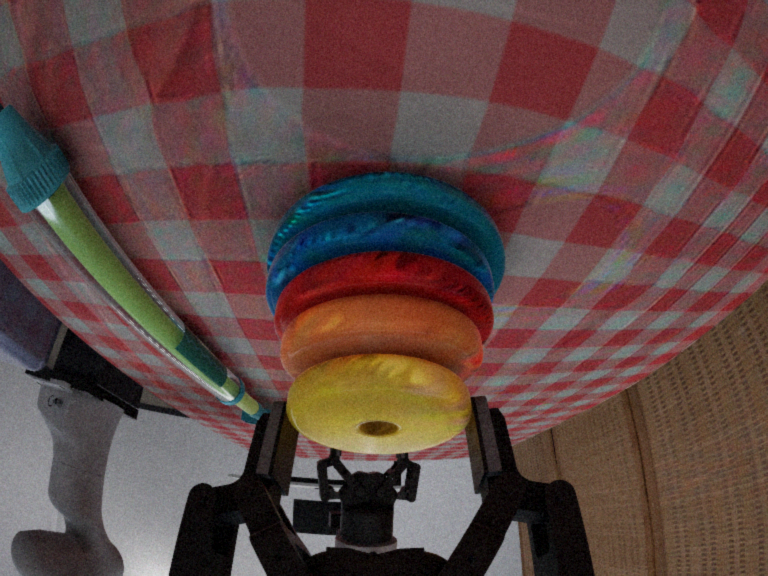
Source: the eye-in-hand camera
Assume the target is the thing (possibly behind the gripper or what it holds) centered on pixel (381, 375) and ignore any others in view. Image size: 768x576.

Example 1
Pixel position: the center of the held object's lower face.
(379, 399)
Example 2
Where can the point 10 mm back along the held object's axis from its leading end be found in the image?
(378, 420)
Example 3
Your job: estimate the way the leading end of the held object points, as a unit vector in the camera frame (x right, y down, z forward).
[0.00, -0.70, 0.71]
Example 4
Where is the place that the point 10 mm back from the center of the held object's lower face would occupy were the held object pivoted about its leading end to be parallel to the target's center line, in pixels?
(379, 421)
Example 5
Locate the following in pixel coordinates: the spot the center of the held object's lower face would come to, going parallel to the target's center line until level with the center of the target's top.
(379, 380)
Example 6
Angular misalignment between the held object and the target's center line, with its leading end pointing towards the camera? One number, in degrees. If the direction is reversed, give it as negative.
-10
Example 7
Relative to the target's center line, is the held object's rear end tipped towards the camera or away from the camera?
Towards
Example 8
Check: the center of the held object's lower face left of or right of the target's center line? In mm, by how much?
Left, 1.2 mm
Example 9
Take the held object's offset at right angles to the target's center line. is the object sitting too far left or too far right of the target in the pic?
too far left
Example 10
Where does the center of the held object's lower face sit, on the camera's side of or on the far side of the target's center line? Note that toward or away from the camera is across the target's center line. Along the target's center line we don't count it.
Far side
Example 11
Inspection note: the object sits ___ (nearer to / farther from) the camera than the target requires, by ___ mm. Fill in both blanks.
Farther from, 6.0 mm
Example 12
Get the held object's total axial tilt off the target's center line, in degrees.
10°
